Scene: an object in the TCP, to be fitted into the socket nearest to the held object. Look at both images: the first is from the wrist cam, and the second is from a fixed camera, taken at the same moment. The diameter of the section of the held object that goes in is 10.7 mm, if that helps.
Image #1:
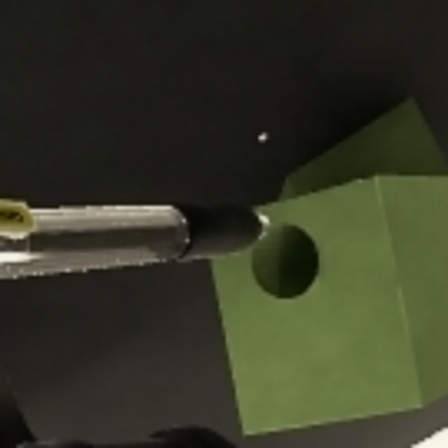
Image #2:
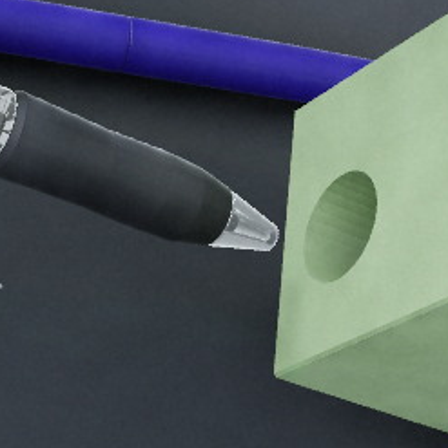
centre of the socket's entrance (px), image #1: (284, 261)
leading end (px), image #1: (263, 225)
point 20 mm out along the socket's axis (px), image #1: (240, 266)
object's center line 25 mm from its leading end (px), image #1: (205, 229)
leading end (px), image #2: (271, 238)
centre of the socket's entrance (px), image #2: (339, 226)
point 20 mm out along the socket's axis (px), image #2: (211, 175)
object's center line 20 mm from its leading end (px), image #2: (142, 186)
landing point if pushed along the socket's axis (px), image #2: (302, 250)
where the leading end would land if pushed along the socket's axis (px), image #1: (273, 225)

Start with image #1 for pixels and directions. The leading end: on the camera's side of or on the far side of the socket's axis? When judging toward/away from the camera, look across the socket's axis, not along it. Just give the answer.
far side

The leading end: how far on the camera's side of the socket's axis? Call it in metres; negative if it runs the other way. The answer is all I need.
-0.0018

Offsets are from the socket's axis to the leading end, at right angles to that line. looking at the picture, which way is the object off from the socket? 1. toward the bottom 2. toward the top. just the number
2

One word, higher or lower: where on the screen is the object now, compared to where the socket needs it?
higher

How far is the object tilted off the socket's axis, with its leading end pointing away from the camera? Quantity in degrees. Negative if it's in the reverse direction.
+1
